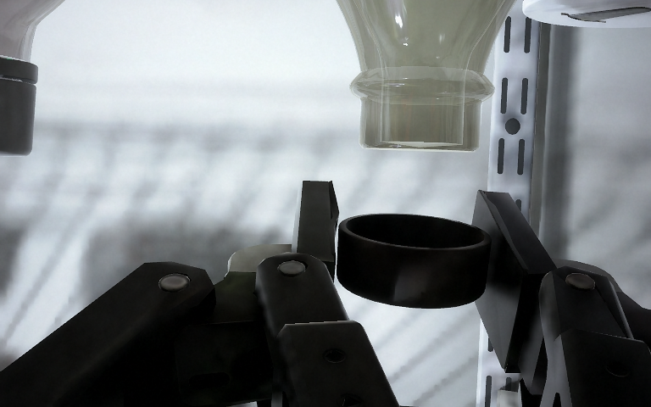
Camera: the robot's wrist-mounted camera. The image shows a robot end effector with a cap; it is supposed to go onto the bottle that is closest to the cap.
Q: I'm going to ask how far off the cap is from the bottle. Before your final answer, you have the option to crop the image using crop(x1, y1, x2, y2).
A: crop(230, 80, 500, 350)
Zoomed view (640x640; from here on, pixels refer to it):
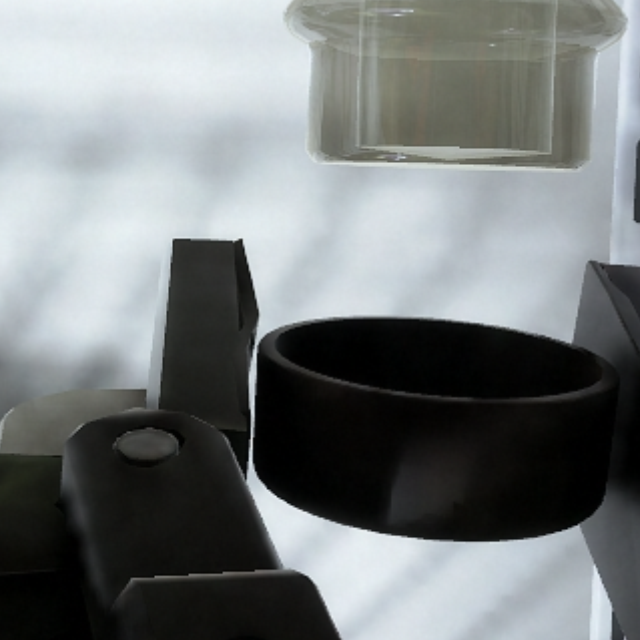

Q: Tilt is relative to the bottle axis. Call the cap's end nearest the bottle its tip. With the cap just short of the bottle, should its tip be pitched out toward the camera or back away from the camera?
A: Back away from the camera

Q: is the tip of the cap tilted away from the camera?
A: no

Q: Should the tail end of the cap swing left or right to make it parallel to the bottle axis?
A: right

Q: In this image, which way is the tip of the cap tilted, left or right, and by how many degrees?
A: Right, 2.4 degrees
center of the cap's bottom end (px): [437, 354]
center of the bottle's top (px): [446, 167]
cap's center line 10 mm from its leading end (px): [427, 469]
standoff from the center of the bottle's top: 15.8 mm
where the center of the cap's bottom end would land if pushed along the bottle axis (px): [445, 166]
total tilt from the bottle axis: 8.6°
